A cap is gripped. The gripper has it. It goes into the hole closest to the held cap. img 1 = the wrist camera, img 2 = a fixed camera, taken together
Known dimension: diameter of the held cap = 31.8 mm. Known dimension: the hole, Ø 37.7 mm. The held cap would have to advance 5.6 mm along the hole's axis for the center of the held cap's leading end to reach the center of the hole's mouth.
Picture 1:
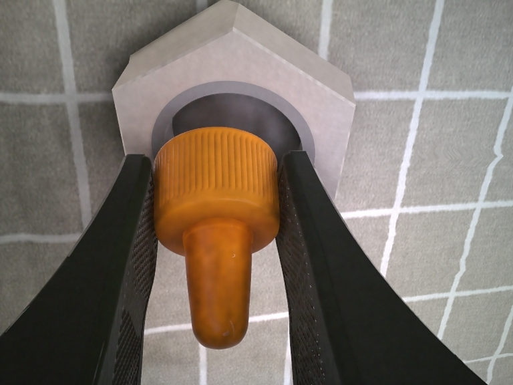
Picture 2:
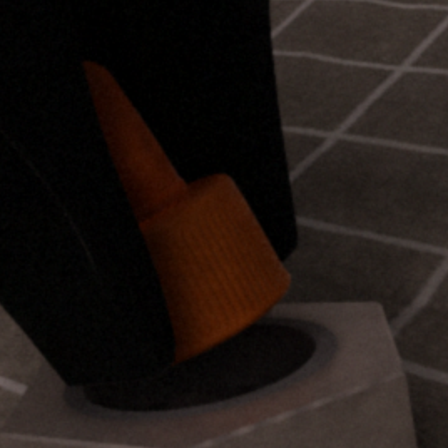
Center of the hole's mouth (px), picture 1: [232, 155]
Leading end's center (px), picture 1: [216, 168]
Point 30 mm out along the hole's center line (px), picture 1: [219, 237]
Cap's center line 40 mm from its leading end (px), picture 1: [221, 317]
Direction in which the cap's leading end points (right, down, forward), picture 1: [-0.08, -0.81, 0.58]
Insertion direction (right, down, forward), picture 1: [0.06, -0.66, 0.75]
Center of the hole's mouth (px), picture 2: [196, 364]
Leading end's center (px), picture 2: [201, 323]
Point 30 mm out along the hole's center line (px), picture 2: [156, 183]
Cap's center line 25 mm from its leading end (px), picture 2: [128, 188]
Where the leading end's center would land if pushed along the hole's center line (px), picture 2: [207, 355]
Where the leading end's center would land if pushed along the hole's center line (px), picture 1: [219, 155]

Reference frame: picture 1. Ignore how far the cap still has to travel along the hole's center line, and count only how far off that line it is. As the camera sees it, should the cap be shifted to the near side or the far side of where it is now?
the near side

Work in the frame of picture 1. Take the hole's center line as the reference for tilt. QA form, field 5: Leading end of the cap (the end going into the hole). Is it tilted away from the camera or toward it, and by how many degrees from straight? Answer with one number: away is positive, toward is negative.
-11°

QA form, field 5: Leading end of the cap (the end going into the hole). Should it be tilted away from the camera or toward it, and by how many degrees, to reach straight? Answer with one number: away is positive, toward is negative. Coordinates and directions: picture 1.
11°
